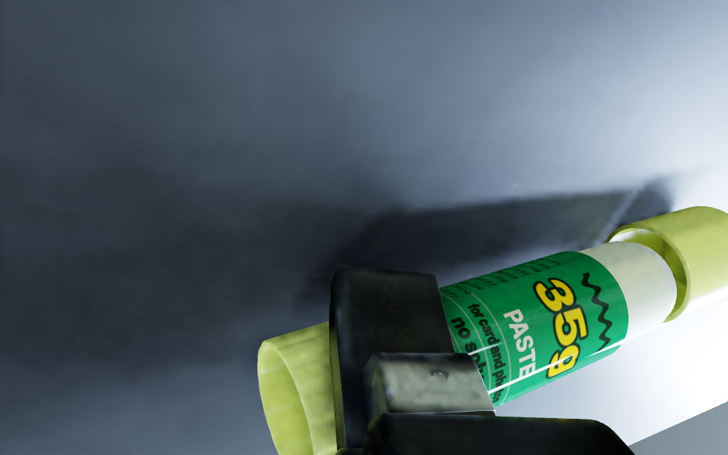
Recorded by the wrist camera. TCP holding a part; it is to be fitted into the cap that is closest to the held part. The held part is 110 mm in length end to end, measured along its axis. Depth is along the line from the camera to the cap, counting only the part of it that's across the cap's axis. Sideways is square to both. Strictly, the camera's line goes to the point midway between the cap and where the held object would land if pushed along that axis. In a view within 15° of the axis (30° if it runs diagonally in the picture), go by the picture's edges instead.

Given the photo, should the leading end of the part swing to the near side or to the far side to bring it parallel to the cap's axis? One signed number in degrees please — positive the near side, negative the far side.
6.1
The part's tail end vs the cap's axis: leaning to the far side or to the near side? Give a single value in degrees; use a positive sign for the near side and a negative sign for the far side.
6.1
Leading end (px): [635, 283]
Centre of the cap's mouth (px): [641, 273]
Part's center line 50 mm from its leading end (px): [510, 329]
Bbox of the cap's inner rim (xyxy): [603, 228, 686, 319]
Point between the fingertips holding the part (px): [358, 333]
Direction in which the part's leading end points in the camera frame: [0.86, -0.18, 0.48]
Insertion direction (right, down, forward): [0.90, -0.21, 0.38]
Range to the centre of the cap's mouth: 17.7 cm
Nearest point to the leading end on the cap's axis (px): [632, 276]
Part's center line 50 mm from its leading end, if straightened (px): [497, 331]
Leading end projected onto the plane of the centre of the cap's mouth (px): [644, 280]
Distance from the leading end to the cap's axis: 1.9 mm
